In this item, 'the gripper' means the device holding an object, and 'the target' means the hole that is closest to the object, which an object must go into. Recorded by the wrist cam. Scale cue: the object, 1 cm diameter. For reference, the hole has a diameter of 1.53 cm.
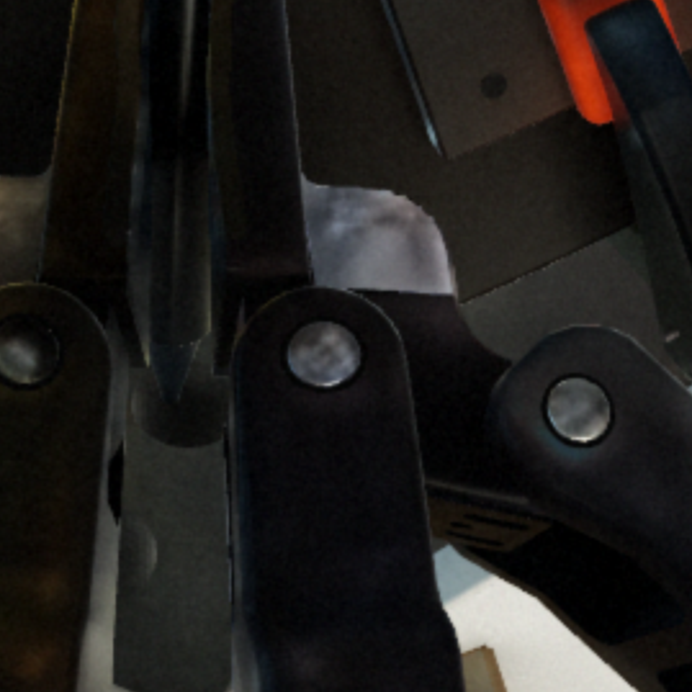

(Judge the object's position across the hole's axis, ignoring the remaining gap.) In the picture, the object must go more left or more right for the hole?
More right

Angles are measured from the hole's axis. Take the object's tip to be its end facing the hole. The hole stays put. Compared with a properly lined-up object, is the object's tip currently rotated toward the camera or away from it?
The tip is rotated 10° toward the camera.

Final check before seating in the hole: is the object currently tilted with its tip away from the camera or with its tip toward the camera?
It is tilted with its tip 10° toward the camera.

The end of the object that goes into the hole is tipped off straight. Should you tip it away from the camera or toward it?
away

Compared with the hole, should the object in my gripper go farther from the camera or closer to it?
It should go farther from the camera.

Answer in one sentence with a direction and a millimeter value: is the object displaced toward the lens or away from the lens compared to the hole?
It is displaced 2 mm toward the lens.

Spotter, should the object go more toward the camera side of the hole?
No
